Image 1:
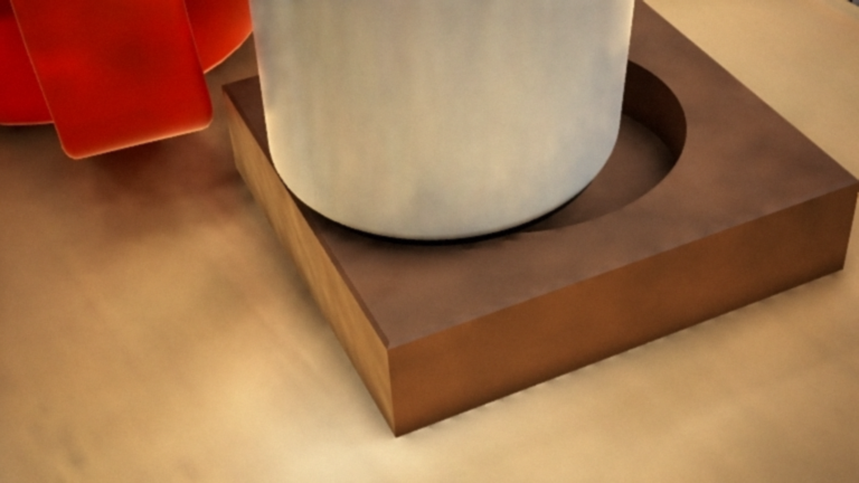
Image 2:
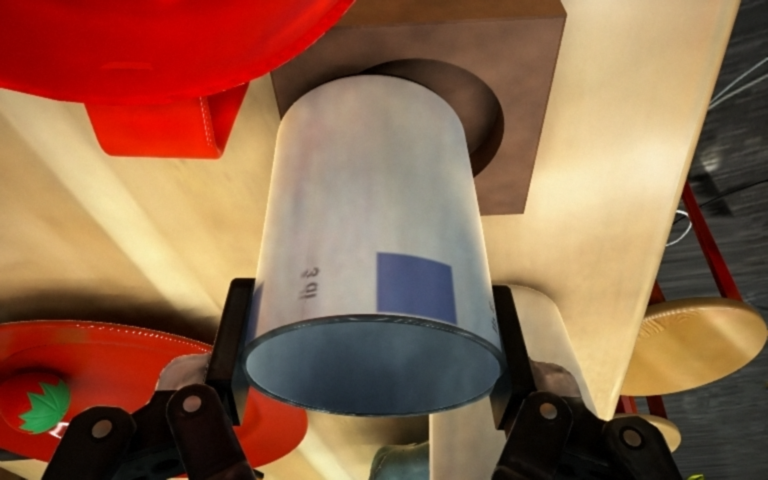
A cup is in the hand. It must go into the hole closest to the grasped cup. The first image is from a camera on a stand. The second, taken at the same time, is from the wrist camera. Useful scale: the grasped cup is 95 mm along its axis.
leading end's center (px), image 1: (444, 136)
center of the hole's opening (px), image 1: (513, 127)
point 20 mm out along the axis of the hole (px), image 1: (512, 43)
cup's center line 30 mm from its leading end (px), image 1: (440, 10)
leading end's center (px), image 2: (371, 141)
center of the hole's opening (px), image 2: (410, 137)
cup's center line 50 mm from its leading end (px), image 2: (371, 248)
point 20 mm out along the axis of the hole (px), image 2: (413, 172)
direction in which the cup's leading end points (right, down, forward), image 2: [-0.01, -0.80, 0.60]
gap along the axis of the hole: 2.7 mm
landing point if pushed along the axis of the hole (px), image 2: (371, 137)
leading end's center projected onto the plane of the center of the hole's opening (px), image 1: (445, 146)

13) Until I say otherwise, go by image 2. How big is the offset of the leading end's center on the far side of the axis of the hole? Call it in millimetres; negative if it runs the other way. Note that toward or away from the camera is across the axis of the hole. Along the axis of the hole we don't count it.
-0.8

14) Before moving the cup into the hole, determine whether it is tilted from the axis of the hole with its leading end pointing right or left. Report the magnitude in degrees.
right, 0.6 degrees

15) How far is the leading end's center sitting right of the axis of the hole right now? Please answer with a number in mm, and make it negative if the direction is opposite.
-15.1

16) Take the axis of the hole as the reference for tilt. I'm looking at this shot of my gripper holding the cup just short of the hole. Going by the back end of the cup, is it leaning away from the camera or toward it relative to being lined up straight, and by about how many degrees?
Away from the camera, 4.0°

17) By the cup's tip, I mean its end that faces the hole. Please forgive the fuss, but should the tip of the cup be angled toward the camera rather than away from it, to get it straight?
No
